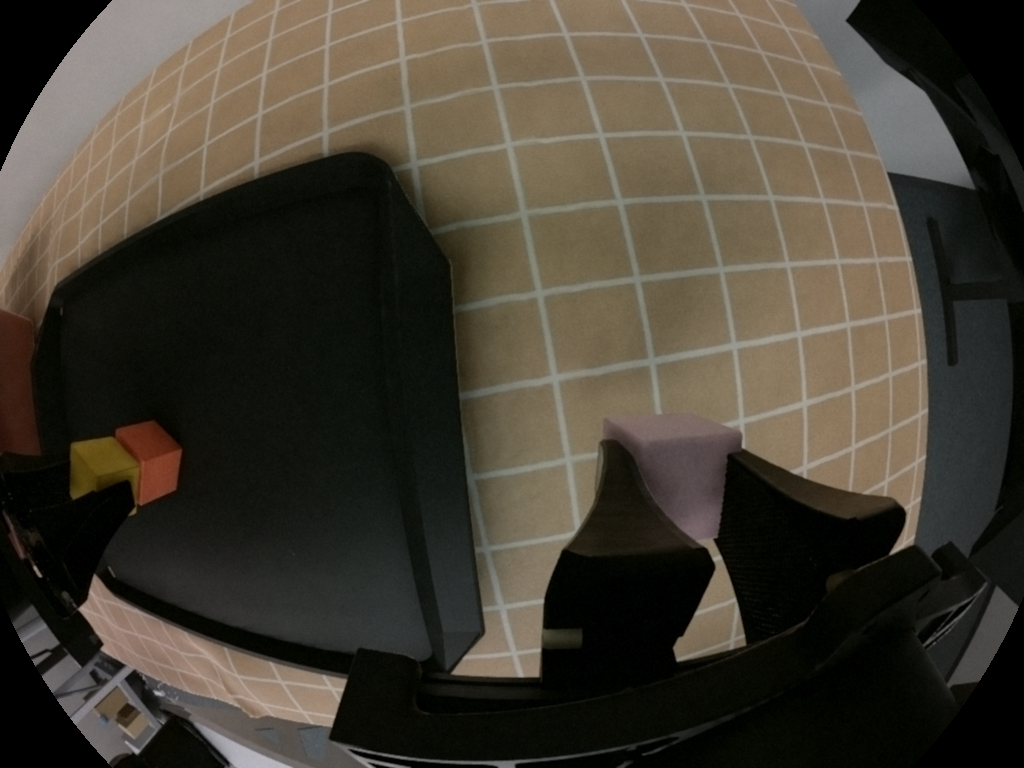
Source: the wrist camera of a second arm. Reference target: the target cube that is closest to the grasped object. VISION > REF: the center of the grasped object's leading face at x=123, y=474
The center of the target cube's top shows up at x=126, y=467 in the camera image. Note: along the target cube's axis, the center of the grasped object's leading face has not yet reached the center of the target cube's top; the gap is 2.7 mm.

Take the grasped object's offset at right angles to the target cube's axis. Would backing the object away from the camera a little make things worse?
Yes
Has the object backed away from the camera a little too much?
Yes
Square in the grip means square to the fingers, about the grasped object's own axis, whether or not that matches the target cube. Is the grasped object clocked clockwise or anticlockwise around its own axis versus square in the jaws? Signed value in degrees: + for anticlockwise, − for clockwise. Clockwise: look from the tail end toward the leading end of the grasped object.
-1
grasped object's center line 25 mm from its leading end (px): x=93, y=482
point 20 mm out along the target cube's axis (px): x=102, y=476
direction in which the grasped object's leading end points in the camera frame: [-0.04, -0.01, 1.00]
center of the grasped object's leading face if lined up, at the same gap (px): x=123, y=469
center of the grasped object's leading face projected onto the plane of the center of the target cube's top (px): x=126, y=473
